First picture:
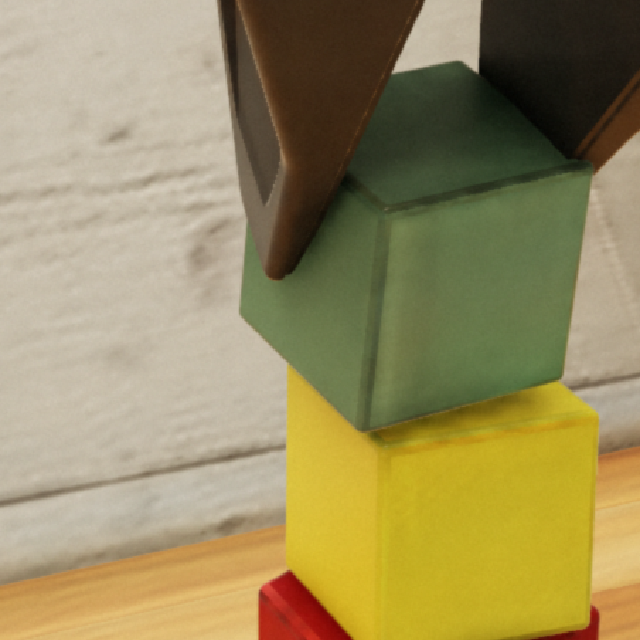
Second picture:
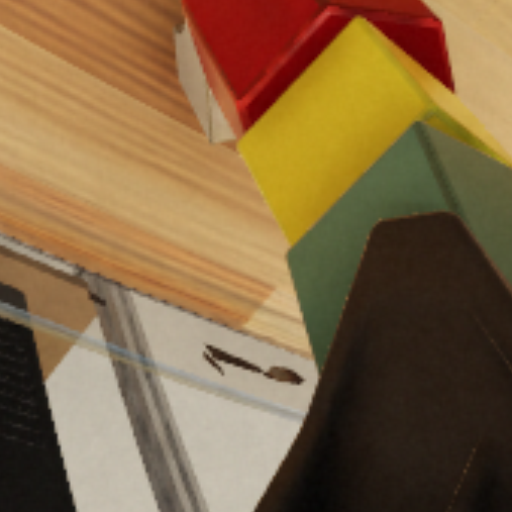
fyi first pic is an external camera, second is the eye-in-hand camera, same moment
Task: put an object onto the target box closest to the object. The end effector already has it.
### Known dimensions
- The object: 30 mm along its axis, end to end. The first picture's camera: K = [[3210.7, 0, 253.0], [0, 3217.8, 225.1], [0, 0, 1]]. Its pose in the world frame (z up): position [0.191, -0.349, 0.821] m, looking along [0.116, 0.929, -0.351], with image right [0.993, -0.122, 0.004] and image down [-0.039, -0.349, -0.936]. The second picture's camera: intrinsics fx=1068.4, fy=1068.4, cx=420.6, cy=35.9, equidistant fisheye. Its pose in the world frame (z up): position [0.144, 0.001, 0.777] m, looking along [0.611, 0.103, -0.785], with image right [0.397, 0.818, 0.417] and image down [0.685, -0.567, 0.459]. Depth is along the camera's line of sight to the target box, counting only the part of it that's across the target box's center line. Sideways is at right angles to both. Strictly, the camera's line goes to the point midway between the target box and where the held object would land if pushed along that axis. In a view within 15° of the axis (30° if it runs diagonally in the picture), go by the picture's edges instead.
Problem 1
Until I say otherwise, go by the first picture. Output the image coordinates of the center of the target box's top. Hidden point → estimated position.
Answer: [442, 382]
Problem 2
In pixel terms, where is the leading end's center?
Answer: [399, 349]
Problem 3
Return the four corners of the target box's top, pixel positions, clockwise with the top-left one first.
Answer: [287, 354], [497, 323], [603, 411], [381, 446]
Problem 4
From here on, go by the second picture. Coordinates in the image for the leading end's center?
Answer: [421, 220]
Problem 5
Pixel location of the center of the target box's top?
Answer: [423, 222]
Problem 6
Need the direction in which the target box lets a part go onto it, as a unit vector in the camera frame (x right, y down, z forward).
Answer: [-0.42, -0.46, 0.78]
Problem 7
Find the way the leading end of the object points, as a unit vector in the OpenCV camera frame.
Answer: [-0.29, -0.58, 0.76]
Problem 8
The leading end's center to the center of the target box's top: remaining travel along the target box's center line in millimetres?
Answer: 4.5 mm
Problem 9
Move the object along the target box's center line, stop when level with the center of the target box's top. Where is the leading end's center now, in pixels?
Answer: [408, 201]
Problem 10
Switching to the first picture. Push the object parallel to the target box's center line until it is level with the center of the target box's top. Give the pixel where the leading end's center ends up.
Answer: [398, 384]
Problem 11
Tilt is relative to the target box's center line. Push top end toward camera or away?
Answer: away
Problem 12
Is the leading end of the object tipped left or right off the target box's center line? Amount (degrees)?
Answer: Left, 4.7 degrees
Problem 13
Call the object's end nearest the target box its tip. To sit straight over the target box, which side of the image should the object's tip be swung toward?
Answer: Right
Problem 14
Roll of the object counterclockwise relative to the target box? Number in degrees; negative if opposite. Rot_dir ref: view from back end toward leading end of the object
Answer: 9.4
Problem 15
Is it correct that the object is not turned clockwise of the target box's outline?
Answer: Yes
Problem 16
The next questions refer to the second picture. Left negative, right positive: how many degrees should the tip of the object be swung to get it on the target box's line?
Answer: -10.0°
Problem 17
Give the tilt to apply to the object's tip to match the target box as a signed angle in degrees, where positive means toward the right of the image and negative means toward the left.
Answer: -10.0°
